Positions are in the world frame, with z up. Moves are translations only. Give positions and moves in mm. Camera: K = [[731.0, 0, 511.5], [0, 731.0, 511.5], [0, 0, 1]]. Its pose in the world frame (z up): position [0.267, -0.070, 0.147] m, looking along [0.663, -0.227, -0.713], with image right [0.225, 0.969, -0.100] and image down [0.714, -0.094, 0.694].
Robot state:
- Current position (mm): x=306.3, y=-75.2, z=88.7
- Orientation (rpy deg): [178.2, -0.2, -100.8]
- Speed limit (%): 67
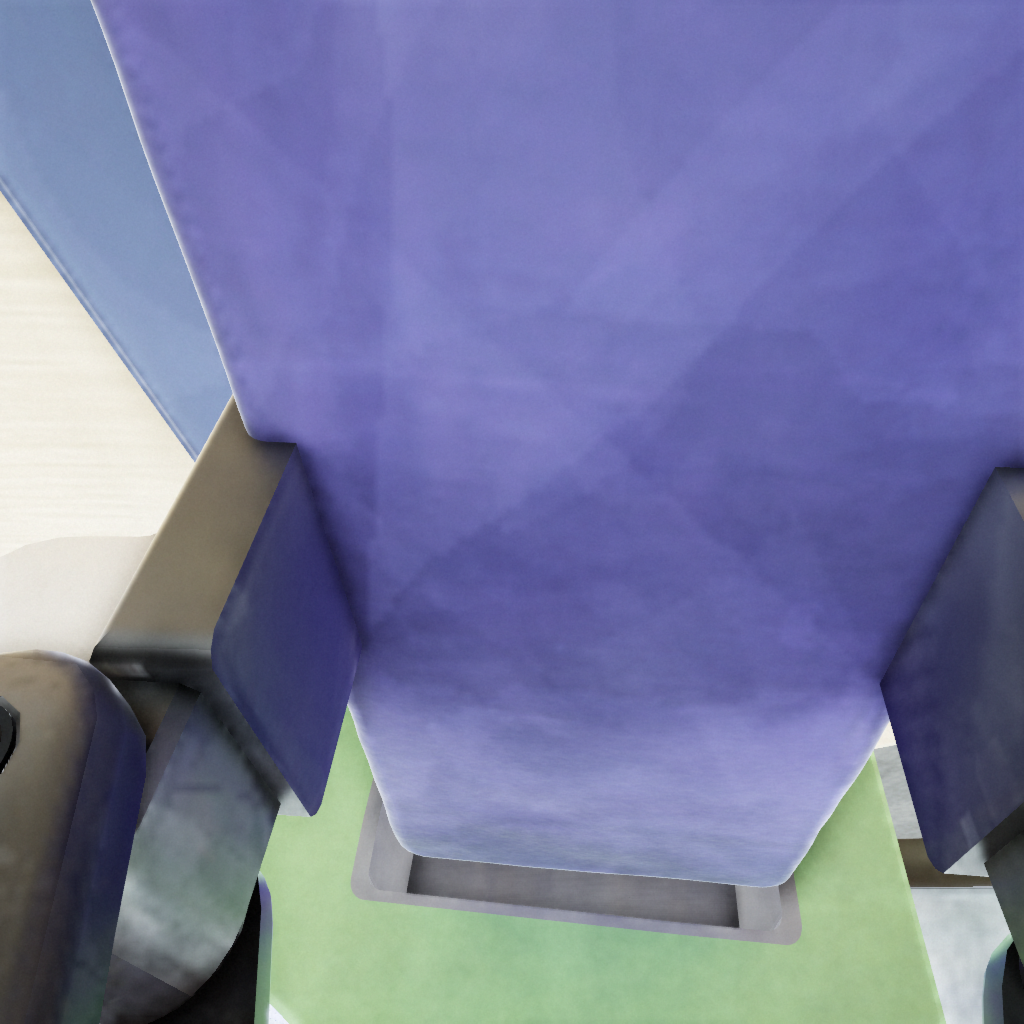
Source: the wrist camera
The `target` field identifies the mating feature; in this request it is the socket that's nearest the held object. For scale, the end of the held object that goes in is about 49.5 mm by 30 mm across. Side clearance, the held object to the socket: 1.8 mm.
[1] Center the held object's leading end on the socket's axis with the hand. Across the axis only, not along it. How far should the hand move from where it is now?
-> x=-0.4, y=-2.3, z=1.4

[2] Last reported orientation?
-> [178.2, -0.2, -100.8]
